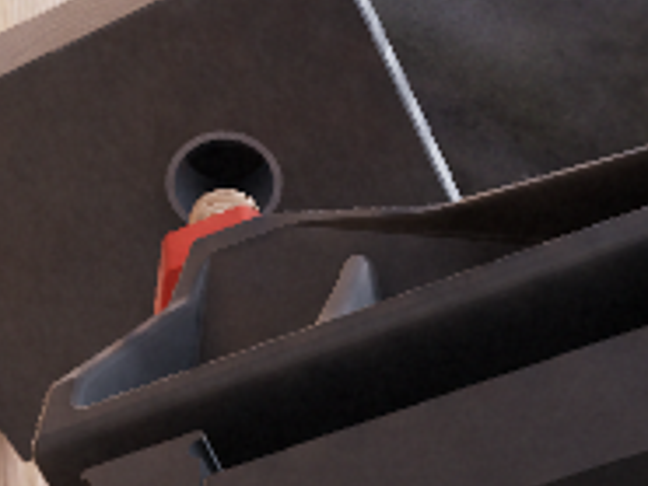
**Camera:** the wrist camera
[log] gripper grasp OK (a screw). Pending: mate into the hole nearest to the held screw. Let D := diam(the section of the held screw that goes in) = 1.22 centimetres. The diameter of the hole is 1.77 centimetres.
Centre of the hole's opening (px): (223, 184)
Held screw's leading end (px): (224, 219)
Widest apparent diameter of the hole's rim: 100 px
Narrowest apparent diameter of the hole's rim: 89 px
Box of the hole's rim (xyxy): [173, 138, 274, 227]
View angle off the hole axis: 27°
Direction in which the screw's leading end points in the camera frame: [-0.08, -0.40, 0.91]
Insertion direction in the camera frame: [0.00, -0.45, 0.89]
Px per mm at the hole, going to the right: 5.6
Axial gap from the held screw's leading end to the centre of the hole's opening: 7 mm
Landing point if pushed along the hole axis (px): (224, 200)
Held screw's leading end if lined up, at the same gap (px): (223, 202)
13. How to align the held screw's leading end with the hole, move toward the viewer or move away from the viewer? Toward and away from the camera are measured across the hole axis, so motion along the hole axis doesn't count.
Toward
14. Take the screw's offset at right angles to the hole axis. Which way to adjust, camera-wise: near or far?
Near.
